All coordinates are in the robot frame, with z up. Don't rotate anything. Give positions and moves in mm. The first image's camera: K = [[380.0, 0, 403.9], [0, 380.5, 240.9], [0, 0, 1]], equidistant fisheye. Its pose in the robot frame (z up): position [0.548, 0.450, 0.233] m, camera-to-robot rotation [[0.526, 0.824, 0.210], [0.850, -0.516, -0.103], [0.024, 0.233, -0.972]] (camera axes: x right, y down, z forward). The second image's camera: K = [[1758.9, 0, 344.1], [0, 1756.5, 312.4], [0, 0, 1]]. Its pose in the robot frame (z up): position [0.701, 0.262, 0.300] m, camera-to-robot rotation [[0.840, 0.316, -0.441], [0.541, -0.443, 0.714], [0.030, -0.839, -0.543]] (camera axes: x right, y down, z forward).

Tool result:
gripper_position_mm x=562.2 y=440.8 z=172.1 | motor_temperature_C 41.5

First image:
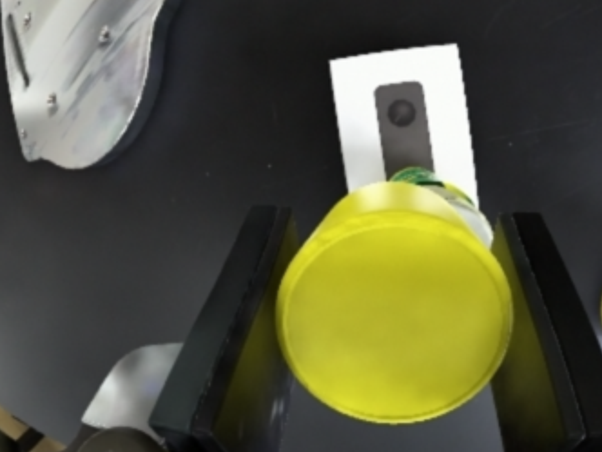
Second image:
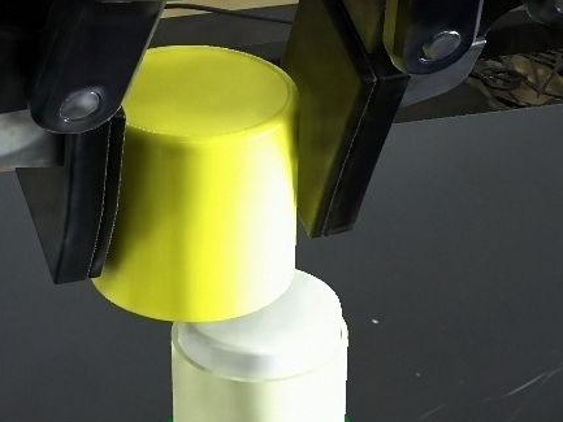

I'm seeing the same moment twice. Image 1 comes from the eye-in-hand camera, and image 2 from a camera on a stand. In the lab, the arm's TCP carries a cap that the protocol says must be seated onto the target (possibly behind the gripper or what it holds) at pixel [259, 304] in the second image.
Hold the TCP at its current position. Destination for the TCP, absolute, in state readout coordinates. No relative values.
x=562.2 y=440.8 z=172.1
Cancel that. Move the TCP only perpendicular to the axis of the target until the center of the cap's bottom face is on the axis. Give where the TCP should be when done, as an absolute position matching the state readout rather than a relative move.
x=569.3 y=448.2 z=172.1
